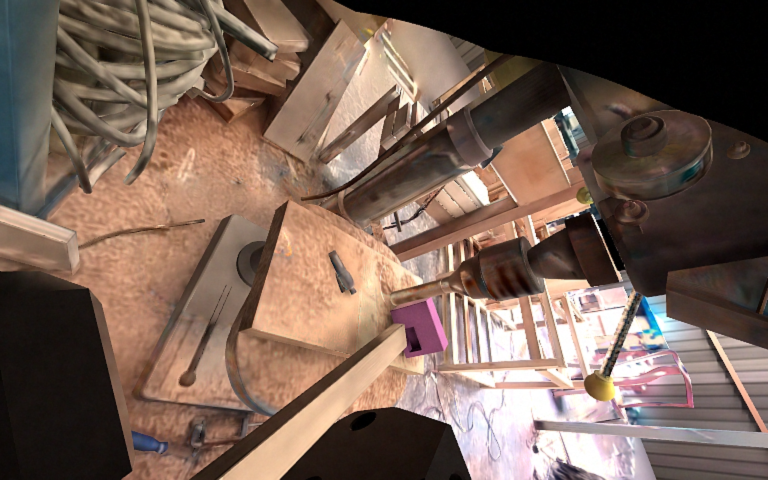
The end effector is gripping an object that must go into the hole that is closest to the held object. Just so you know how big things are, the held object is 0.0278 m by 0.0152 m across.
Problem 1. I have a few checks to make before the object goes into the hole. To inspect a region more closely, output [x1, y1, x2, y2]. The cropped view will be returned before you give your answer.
[360, 280, 460, 380]
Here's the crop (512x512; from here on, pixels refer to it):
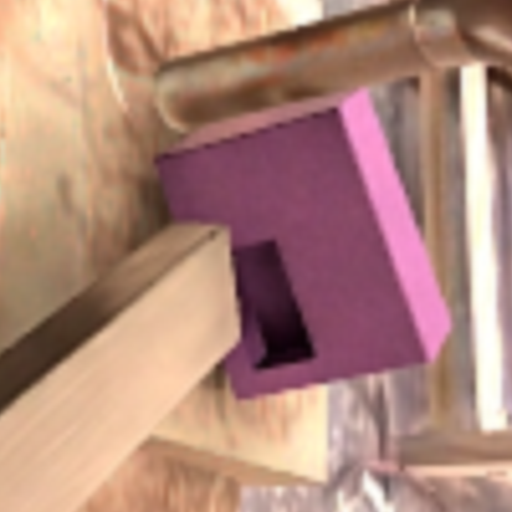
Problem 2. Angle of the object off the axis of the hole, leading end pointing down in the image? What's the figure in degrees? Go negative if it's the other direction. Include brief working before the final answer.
Leading end at (206, 280)
50 mm back along its center line: (115, 361)
If it were straight, that would be at (119, 361)
The difference has a component of 0.8 px down in the image
At about 4.69 px/mm, that's 0.8 / 4.69 = 0.2 mm
Its rear end leans asin(0.2 / 50) = 0° that way
Final answer: 0
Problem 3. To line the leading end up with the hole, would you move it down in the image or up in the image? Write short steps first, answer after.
Leading end at (206, 280), hole at (263, 305)
Gap along the axis ≈ 18.6 mm
Pushed straight in, it lands at (232, 255)
Its miss has a component of 45.4 px up in the image
Scale that way ≈ 3.91 px/mm
Offset = 45.4 / 3.91 = 11.6 mm
Final answer: down
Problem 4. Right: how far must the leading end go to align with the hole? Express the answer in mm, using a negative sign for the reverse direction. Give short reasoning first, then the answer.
Leading end at (206, 280), hole at (263, 305)
Gap along the axis ≈ 18.6 mm
Pushed straight in, it lands at (232, 255)
Its miss has a component of 31.7 px left
Scale that way ≈ 3.79 px/mm
Offset = 31.7 / 3.79 = 8.4 mm
Final answer: 8.4
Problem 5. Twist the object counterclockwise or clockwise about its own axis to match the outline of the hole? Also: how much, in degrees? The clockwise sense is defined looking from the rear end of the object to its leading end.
counterclockwise, 13°
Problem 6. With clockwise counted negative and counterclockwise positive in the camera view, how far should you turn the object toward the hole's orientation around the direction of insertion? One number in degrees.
+13°
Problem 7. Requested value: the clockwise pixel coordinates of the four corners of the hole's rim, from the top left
(212, 254), (274, 238), (316, 358), (253, 371)
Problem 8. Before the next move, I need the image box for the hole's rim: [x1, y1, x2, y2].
[212, 238, 316, 371]
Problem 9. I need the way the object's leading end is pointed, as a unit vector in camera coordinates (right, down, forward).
[0.43, -0.04, 0.90]
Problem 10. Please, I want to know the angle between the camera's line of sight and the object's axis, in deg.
30°
